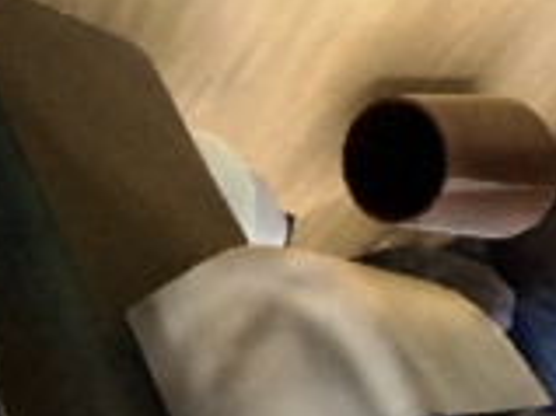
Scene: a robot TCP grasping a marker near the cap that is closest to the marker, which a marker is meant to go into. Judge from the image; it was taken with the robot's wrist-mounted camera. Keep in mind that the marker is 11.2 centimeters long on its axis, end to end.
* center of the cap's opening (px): (392, 160)
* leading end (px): (290, 232)
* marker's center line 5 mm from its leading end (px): (269, 227)
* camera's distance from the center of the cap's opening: 11.7 cm
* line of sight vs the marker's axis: 30°
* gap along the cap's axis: 10.2 mm
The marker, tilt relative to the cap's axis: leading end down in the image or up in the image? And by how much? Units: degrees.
down, 8°
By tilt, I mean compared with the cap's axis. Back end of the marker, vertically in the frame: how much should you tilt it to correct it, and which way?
8°, down
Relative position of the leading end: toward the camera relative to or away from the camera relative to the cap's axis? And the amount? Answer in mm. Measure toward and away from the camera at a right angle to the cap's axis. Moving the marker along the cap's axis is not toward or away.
away, 7.0 mm
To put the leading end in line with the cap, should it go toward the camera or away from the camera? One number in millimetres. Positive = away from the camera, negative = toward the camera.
-7.0
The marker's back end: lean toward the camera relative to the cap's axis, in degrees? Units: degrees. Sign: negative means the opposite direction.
+11
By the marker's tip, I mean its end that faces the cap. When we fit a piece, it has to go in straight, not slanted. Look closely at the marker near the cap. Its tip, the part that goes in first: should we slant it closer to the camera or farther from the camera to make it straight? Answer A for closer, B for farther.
A
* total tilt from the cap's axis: 14°
